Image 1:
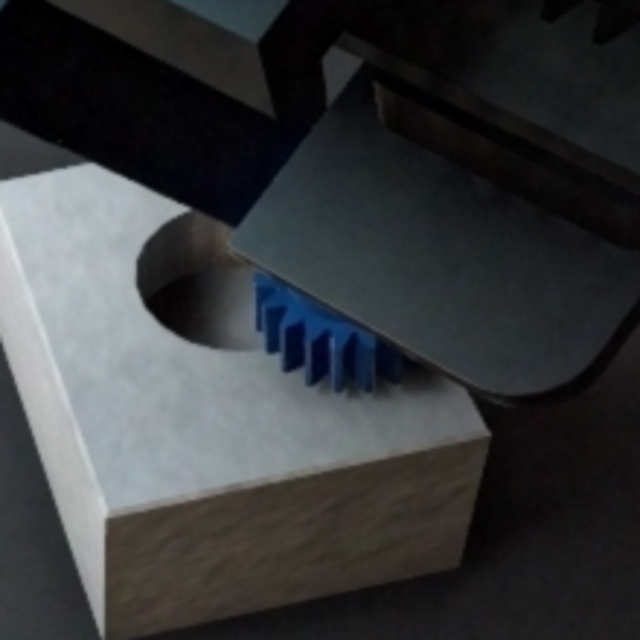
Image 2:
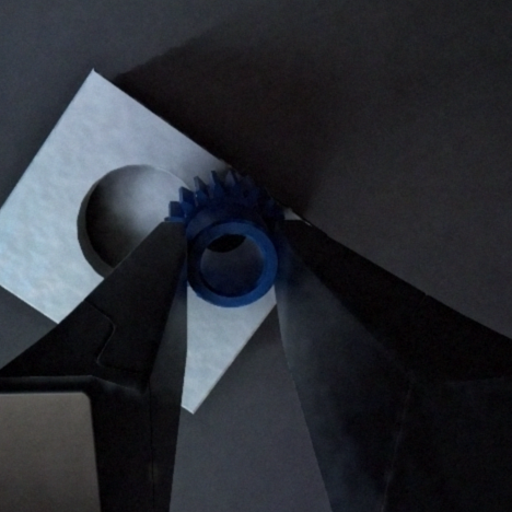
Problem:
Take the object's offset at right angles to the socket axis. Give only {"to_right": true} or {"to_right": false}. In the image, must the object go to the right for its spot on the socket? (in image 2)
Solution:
{"to_right": false}
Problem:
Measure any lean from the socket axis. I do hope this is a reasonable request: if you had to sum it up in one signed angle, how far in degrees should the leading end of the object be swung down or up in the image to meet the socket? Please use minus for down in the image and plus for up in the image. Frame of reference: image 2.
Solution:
-10°
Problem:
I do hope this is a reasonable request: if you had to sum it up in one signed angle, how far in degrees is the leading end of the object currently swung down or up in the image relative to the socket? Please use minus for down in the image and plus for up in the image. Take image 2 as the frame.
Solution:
+10°
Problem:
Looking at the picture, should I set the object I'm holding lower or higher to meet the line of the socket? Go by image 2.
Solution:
lower
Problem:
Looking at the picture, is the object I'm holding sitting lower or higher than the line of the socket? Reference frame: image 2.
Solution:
higher
